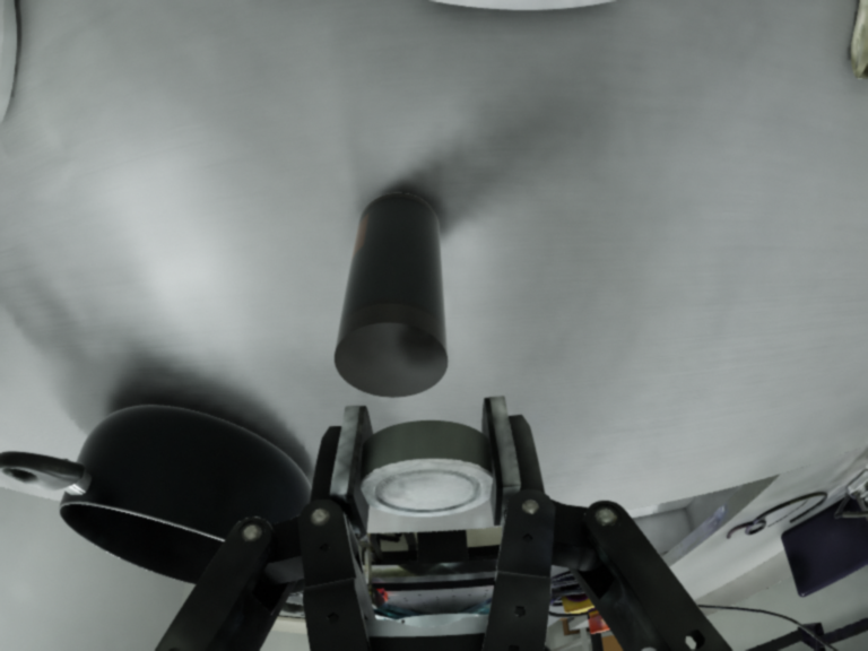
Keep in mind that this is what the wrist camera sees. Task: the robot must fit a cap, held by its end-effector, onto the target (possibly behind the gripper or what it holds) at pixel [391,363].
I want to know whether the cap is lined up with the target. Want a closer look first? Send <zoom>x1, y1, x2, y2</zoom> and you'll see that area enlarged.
<zoom>330, 250, 620, 540</zoom>
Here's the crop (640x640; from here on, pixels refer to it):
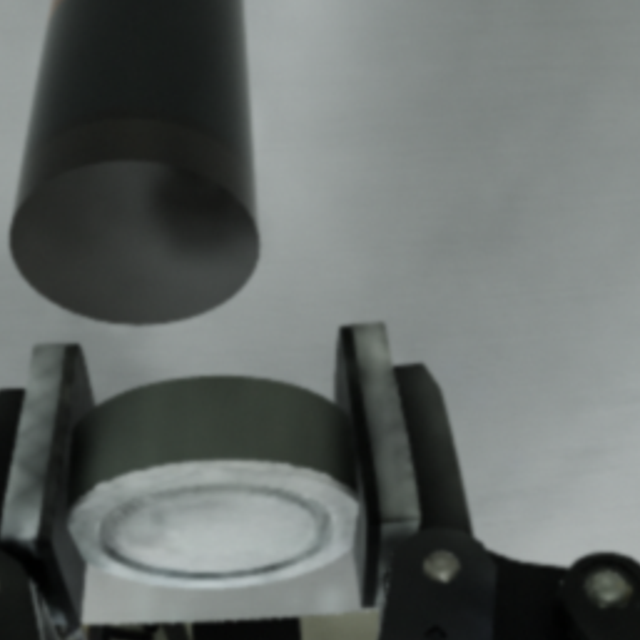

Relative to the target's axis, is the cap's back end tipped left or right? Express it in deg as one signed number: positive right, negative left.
1.0

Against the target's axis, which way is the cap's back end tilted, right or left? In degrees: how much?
1.0° right

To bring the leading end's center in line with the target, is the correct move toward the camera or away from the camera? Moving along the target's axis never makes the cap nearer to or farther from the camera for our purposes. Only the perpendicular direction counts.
Toward

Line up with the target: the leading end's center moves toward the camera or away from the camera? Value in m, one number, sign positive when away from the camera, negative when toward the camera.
-0.0025
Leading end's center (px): [212, 452]
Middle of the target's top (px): [134, 251]
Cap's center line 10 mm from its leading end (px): [215, 517]
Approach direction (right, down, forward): [-0.03, -0.70, 0.71]
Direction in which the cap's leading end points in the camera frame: [-0.05, -0.71, 0.70]
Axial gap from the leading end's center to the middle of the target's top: 0.0349 m
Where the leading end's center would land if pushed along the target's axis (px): [208, 262]
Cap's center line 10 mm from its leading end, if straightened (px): [213, 516]
